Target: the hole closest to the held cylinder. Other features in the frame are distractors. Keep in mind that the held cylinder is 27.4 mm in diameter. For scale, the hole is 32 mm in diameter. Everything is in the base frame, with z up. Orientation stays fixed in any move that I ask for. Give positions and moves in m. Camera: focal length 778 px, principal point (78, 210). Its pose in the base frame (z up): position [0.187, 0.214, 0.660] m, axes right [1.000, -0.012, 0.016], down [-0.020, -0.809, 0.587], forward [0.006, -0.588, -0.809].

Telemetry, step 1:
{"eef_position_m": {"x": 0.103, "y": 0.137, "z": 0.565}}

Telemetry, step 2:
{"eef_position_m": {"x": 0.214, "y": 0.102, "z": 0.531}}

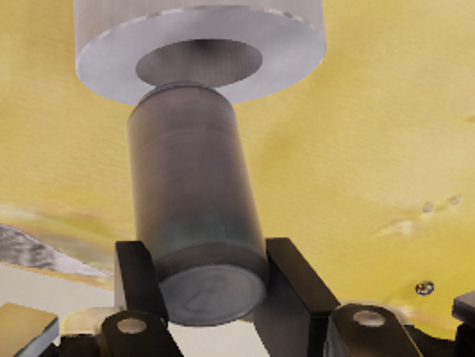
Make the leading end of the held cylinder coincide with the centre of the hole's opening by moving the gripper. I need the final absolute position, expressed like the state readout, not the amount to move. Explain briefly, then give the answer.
Now at {"x": 0.214, "y": 0.102, "z": 0.531}
Move by {"x": 0.005, "y": 0.009, "z": -0.009}
x: 0.214 + 0.005 = 0.219
y: 0.102 + 0.009 = 0.111
z: 0.531 - 0.009 = 0.522
=> {"x": 0.219, "y": 0.111, "z": 0.522}
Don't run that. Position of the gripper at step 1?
{"x": 0.103, "y": 0.137, "z": 0.565}
